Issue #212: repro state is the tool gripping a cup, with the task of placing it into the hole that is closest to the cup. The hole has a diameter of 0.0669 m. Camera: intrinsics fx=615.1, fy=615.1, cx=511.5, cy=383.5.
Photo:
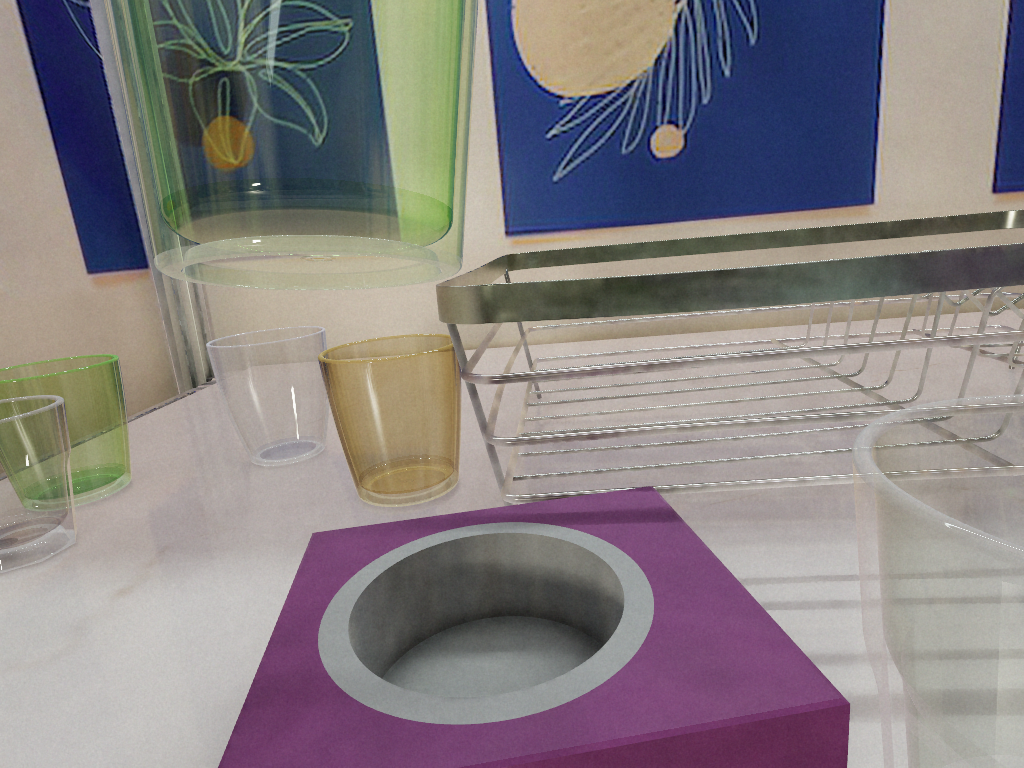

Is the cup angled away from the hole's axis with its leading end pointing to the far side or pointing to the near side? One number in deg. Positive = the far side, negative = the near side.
-10

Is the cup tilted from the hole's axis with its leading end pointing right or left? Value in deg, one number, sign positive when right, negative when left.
-5

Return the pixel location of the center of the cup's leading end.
(319, 275)

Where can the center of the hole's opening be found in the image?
(486, 597)

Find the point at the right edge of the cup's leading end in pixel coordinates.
(462, 272)

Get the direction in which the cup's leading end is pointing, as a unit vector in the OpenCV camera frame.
[0.04, 1.00, 0.05]

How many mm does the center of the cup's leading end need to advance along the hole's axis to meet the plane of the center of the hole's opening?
81.6 mm

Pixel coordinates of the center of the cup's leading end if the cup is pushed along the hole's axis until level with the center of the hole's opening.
(374, 615)

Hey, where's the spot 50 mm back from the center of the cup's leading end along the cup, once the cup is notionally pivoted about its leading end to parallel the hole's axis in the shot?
(277, 11)
